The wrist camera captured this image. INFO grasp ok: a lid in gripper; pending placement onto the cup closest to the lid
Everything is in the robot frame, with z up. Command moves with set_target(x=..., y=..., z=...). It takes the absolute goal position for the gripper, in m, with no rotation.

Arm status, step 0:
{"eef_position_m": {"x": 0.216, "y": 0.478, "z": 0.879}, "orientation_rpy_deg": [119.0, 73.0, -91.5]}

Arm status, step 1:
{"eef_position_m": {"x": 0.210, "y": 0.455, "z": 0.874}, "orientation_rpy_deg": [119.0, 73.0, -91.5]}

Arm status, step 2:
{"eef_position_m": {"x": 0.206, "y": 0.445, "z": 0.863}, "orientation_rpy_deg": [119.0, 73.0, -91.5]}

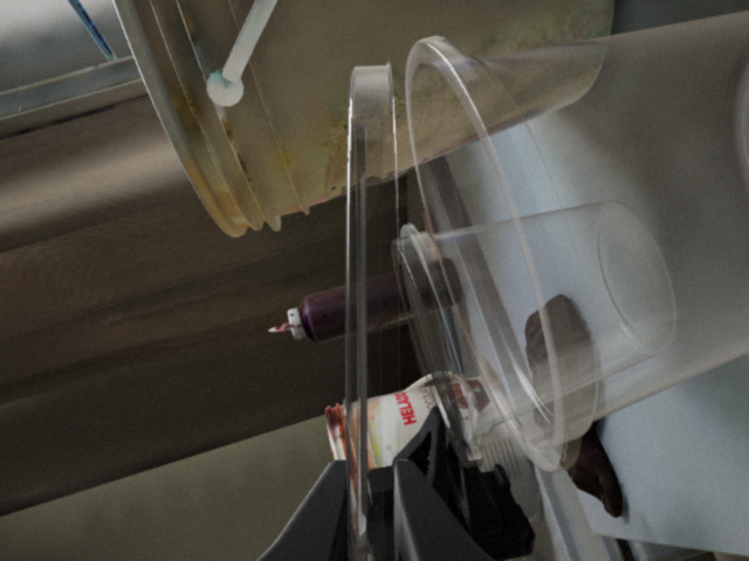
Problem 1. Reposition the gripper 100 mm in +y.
set_target(x=0.206, y=0.545, z=0.863)
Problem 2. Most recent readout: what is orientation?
[119.0, 73.0, -91.5]
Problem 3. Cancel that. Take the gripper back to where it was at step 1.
set_target(x=0.210, y=0.455, z=0.874)
